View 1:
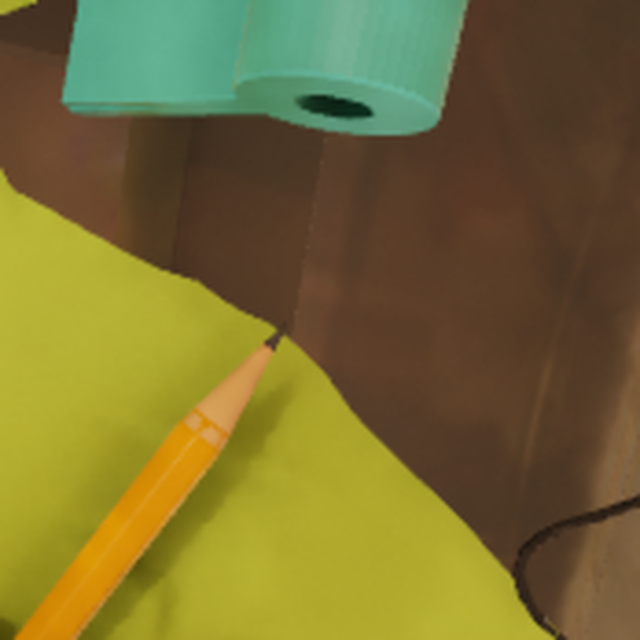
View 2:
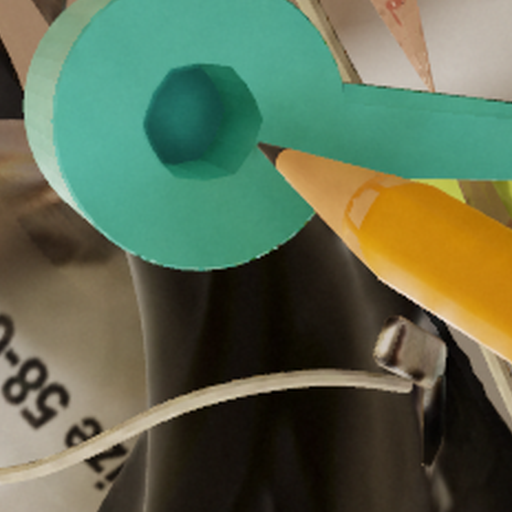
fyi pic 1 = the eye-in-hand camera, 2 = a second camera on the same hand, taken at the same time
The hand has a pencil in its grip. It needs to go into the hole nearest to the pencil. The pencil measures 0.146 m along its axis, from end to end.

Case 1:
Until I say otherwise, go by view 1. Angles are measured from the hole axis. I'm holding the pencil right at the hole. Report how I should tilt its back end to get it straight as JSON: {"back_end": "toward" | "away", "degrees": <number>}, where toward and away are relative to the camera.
{"back_end": "toward", "degrees": 2}

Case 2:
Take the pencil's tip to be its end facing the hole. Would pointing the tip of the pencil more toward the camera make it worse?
Yes

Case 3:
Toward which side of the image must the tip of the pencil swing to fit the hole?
Left
